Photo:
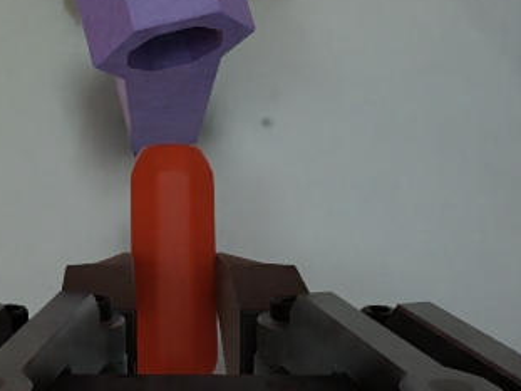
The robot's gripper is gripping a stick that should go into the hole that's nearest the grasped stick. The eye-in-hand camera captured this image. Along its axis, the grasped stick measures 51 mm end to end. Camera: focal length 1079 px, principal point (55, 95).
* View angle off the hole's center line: 69°
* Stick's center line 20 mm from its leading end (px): (172, 241)
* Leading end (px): (171, 147)
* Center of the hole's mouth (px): (175, 49)
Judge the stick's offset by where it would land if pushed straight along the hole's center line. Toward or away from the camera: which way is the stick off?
Away from the camera
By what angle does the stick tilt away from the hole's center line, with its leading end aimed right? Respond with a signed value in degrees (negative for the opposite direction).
14
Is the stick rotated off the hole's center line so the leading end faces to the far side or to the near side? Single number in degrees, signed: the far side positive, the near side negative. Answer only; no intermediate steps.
-7
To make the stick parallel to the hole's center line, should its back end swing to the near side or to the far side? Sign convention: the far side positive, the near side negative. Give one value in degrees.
-7
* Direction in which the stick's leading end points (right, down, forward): [0.01, -0.98, 0.20]
